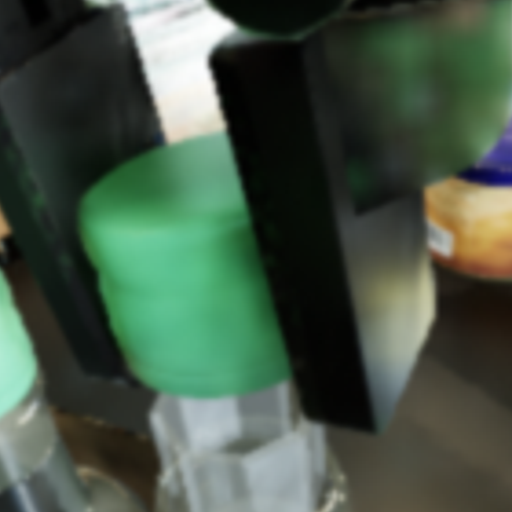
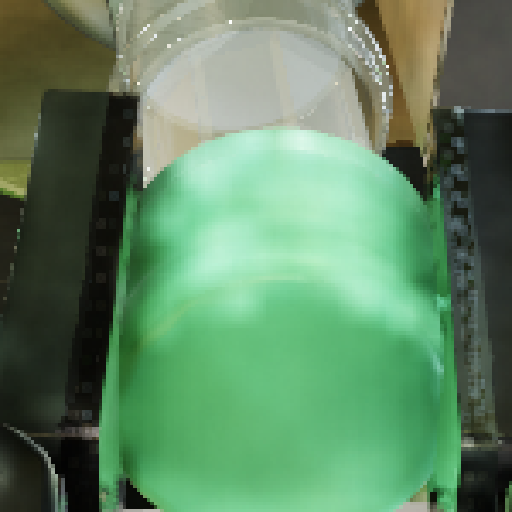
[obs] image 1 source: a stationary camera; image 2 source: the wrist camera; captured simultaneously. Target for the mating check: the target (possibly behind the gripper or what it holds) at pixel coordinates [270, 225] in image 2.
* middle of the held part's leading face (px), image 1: (234, 328)
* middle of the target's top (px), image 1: (234, 401)
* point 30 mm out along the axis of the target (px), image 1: (195, 161)
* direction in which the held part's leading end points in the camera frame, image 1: [0.24, 0.79, 0.56]
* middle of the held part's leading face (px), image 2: (279, 262)
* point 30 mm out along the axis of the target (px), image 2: (314, 477)
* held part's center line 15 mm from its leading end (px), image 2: (279, 387)
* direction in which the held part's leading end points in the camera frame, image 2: [-0.02, -0.47, 0.88]
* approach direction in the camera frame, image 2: [-0.12, -0.48, 0.87]
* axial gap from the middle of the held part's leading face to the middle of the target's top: 9 mm
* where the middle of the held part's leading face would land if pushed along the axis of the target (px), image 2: (267, 197)
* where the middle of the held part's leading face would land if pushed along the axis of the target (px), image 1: (242, 386)

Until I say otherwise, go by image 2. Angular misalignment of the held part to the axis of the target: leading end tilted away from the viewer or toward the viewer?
away

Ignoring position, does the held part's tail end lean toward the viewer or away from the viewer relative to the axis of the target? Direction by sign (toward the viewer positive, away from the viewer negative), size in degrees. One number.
2

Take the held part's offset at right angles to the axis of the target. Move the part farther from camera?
Yes

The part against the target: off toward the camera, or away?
toward the camera
